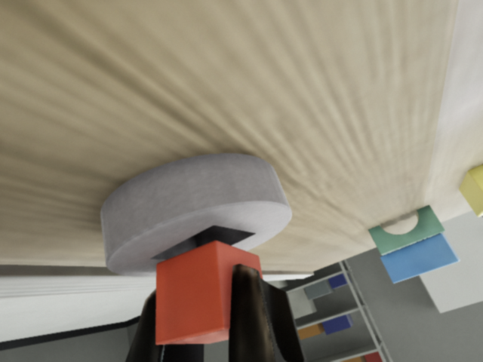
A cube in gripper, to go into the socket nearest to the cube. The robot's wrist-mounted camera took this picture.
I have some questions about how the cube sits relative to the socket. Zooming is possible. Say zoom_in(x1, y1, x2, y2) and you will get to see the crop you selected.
zoom_in(110, 182, 290, 362)
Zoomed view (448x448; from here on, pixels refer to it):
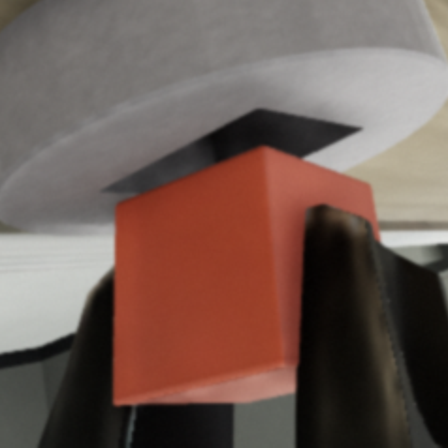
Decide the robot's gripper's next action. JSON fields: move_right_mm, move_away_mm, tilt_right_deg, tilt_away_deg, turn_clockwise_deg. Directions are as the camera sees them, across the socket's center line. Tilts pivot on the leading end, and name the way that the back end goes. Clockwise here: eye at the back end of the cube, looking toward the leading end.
{"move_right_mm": -0.1, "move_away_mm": -1.7, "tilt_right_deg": 9, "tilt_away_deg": 5, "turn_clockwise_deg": 1}
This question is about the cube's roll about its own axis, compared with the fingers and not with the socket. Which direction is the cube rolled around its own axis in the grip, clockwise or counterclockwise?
Counterclockwise
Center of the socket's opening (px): [238, 158]
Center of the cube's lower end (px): [247, 192]
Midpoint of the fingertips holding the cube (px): [270, 246]
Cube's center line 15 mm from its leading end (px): [255, 290]
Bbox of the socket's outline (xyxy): [96, 107, 365, 195]
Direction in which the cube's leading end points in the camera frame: [-0.13, -0.84, 0.52]
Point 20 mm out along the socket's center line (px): [271, 285]
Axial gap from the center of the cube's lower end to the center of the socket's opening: 5 mm
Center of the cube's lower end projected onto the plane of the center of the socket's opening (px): [239, 161]
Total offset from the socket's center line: 2 mm
